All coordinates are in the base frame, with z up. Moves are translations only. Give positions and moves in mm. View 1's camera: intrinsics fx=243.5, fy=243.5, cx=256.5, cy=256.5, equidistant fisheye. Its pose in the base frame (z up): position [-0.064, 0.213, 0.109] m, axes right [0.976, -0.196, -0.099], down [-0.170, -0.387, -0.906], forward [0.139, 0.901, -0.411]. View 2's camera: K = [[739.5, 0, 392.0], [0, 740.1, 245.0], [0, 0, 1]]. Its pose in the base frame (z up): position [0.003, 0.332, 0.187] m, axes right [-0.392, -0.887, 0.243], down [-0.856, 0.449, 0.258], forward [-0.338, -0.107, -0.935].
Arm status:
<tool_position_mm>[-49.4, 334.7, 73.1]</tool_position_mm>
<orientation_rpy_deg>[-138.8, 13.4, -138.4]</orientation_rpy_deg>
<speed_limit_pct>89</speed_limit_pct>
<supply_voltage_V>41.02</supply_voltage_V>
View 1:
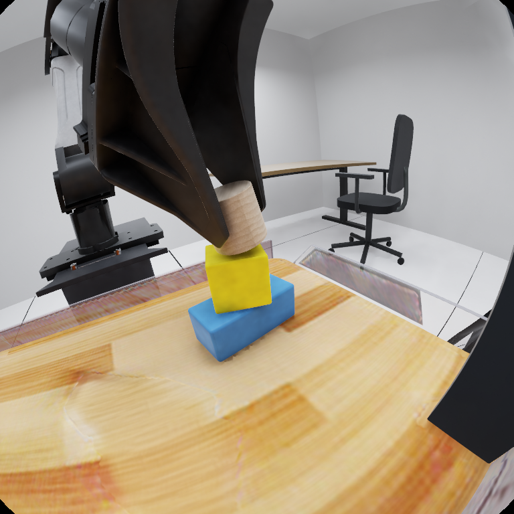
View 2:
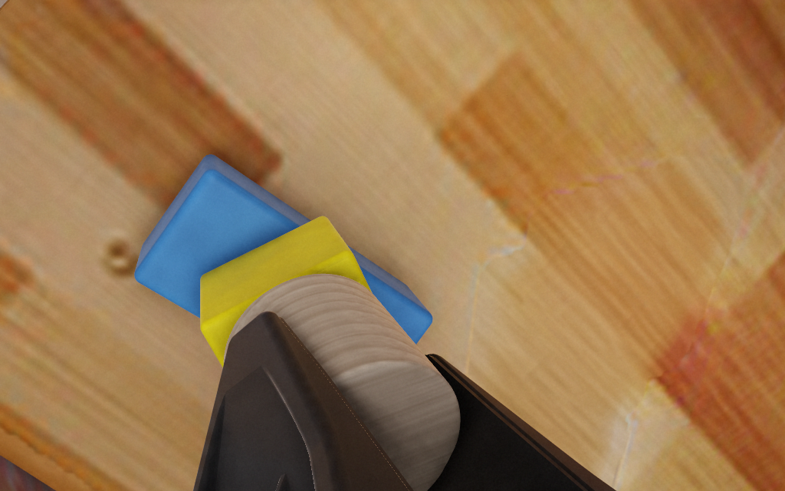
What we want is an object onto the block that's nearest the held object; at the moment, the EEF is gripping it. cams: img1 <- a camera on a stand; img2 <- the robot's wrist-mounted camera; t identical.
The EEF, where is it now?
[-49.4, 334.7, 73.1]

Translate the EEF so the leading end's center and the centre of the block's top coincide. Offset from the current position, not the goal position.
[-5.0, 0.3, -5.3]
